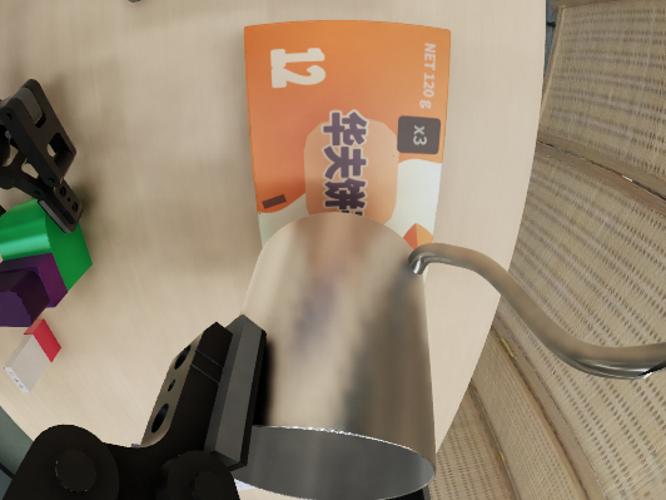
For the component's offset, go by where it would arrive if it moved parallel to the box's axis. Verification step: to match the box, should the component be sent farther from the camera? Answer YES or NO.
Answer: YES
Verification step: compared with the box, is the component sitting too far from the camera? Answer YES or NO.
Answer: NO
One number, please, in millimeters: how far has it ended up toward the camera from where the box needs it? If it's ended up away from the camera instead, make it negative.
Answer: +2 mm
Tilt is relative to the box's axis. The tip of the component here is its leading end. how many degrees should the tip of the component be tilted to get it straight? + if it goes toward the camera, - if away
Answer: -5°
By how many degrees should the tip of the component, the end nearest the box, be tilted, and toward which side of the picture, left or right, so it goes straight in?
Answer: 10° to the left
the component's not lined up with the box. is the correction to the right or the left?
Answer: to the right
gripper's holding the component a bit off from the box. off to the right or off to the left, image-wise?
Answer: to the left
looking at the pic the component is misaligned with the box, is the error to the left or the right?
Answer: to the left
